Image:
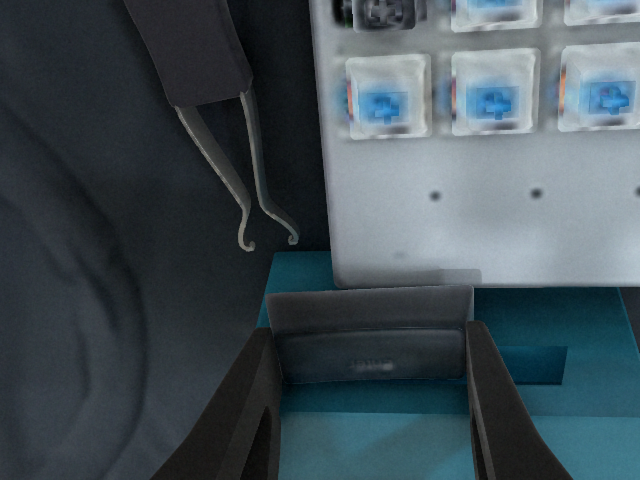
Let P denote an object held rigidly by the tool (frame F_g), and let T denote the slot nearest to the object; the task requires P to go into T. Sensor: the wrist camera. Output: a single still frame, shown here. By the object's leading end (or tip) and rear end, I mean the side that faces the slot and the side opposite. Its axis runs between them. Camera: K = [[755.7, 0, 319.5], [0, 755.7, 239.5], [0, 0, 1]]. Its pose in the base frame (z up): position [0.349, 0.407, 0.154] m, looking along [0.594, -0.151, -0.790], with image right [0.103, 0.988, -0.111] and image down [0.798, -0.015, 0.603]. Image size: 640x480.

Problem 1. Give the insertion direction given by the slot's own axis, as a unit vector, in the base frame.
[1.00, 0.00, 0.00]
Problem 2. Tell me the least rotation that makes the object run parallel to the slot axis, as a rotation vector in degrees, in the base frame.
[0, 1, -1]
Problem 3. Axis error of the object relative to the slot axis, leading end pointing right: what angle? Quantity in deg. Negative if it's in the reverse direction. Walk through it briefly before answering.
Leading end at (373, 370)
10 mm back along its center line: (369, 334)
If it were straight, that would be at (370, 335)
The difference has a component of 0.9 px left
At about 4.99 px/mm, that's 0.9 / 4.99 = 0.2 mm
Its rear end leans asin(0.2 / 10) = 1° that way, so its leading end points right
Answer: 1
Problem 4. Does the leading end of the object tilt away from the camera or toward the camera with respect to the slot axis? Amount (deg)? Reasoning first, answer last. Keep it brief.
If it were straight, the object would be seen about 43° from end-on
It's seen about 45° from end-on
Its rear end leans 45 - 43 = 2° away from the camera, so its leading end points toward the camera
Answer: toward, 2°
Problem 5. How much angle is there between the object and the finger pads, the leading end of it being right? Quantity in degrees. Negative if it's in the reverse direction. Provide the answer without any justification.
0
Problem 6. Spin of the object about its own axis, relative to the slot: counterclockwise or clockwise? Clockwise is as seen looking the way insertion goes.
counterclockwise
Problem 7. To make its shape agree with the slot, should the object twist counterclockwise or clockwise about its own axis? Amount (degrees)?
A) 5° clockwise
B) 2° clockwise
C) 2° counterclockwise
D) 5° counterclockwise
B
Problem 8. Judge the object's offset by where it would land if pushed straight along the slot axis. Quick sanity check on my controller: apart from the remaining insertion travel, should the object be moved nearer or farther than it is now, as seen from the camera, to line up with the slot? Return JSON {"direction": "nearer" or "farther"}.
{"direction": "farther"}
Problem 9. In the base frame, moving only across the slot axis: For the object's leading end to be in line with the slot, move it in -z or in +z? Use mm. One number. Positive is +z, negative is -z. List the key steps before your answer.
Move right ≈ 18.5 mm, along [0.00, 1.00, -0.04]
Move away from the camera ≈ 2.2 mm, along [0.00, -0.04, -1.00]
z: 18.5 × -0.04 + 2.2 × -1.0 = -2.9 mm
Answer: -2.9
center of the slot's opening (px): (463, 364)
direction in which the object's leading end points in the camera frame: [0.12, 0.81, 0.57]
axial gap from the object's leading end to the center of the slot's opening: 1.0 mm
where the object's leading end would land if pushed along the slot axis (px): (373, 373)
